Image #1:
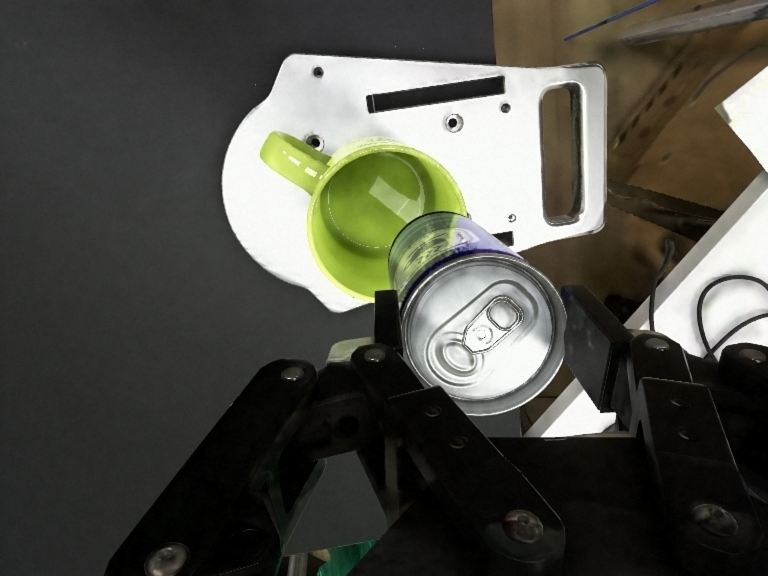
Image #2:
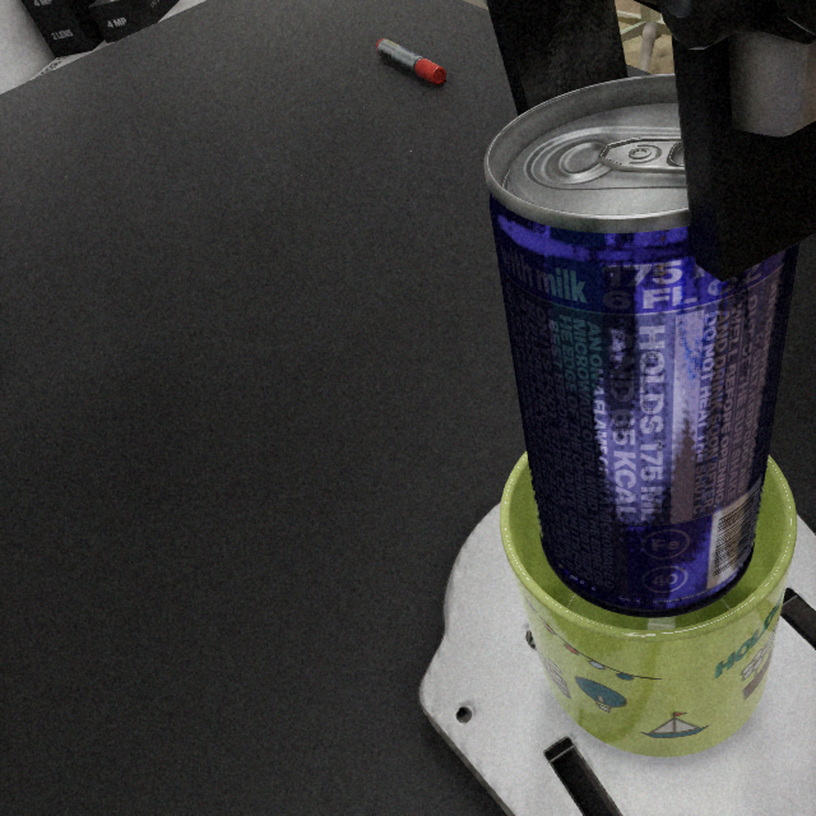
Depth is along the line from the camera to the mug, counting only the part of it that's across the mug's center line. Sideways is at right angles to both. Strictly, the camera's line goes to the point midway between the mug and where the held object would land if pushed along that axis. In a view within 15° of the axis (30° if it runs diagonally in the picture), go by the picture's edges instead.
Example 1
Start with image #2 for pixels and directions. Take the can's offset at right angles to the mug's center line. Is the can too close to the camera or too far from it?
Too close
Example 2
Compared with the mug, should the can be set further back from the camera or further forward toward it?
Further back
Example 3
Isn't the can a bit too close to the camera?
Yes
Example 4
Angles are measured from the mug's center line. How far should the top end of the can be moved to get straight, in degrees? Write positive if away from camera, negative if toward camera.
-5°
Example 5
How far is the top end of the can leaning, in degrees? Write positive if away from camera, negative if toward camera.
+5°
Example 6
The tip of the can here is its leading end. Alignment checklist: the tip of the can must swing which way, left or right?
right
